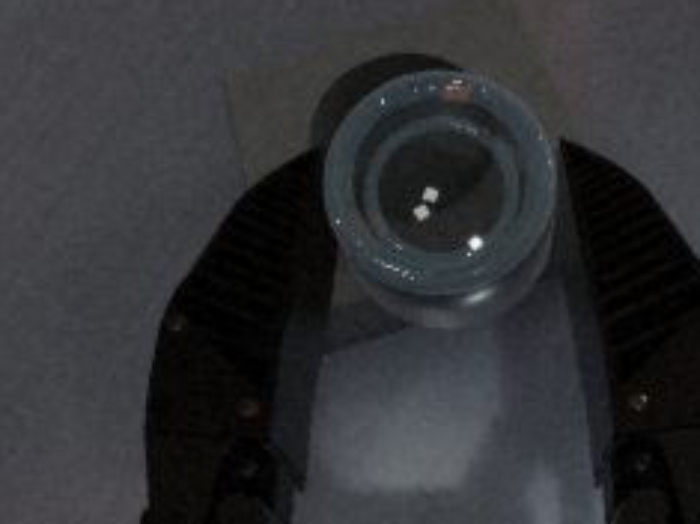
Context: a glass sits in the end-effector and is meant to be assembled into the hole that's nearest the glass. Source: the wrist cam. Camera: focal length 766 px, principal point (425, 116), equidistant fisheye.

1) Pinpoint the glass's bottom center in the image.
(447, 223)

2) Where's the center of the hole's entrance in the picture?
(401, 132)

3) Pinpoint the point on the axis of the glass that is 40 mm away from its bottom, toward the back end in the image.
(439, 179)

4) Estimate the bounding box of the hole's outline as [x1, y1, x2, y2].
[308, 53, 496, 221]

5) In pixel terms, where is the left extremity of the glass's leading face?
(344, 243)

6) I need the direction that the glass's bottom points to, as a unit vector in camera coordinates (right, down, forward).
[0.06, 0.34, 0.94]

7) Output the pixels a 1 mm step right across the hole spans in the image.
3.7

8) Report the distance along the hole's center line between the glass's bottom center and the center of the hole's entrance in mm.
11.7 mm

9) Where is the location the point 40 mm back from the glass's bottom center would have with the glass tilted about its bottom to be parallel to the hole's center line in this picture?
(436, 149)

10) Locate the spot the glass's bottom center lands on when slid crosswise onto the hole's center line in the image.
(396, 111)

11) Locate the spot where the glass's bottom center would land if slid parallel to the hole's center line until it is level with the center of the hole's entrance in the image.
(450, 240)

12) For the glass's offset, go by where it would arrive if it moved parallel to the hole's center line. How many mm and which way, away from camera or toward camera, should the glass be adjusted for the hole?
32.9 mm away from the camera.

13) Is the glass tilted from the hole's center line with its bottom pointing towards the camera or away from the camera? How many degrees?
Away, 9°

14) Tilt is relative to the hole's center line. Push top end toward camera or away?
away

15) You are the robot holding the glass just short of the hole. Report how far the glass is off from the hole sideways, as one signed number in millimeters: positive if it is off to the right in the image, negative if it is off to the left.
+6.9 mm

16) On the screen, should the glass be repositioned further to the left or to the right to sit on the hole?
It should be repositioned further to the left.
